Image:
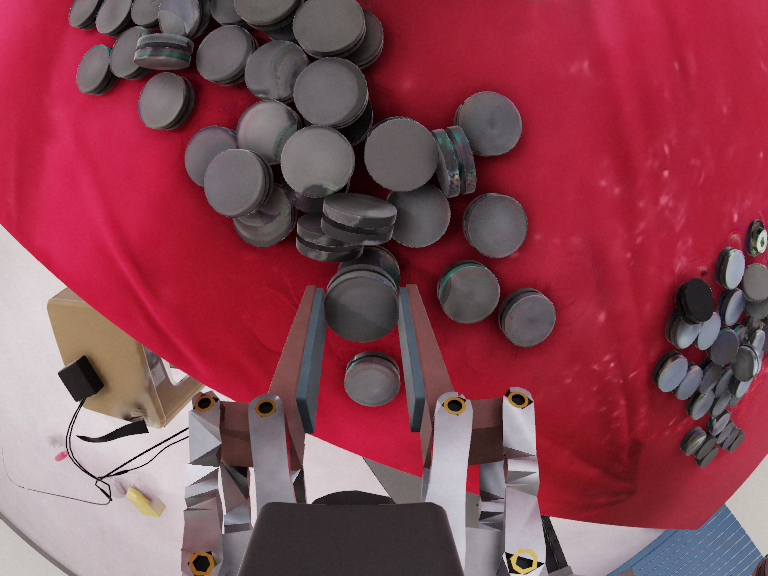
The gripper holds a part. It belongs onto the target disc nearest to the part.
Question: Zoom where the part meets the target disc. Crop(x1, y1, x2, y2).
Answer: crop(290, 210, 430, 350)
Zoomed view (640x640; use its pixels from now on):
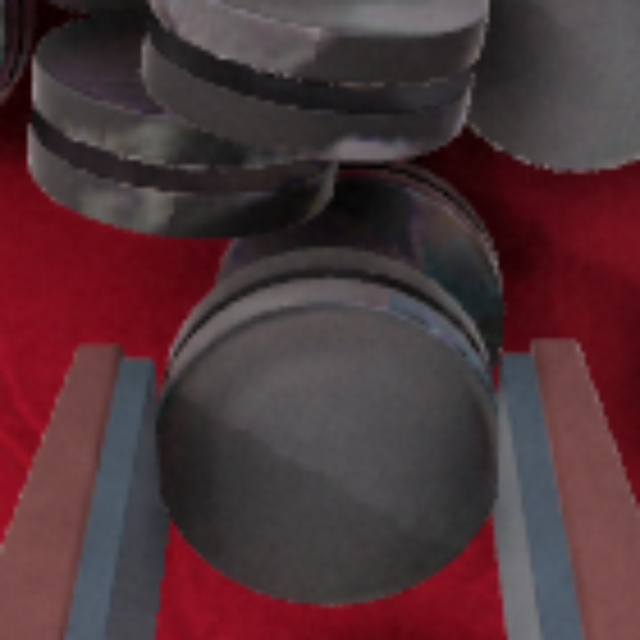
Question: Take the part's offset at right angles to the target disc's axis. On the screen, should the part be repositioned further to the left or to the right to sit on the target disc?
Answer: It should be repositioned further to the right.
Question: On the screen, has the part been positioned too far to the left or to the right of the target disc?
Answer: It has been positioned too far to the left.
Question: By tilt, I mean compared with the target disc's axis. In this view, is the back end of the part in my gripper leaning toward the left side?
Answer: No
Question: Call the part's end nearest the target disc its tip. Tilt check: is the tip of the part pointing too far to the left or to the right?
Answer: left
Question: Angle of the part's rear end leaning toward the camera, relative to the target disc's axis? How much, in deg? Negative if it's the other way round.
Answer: -6.4
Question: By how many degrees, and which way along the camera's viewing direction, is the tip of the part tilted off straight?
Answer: 6.4° toward the camera
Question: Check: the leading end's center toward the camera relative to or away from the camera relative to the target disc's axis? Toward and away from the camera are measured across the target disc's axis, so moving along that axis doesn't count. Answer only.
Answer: Away
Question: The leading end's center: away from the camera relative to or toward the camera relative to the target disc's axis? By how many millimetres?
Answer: Away, 1.9 mm
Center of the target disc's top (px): [356, 322]
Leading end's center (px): [328, 398]
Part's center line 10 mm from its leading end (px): [328, 447]
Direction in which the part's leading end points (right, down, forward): [-0.06, -0.44, 0.90]
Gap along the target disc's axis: 20.0 mm
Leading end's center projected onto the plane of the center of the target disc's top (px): [338, 335]
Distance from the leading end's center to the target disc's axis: 2.6 mm
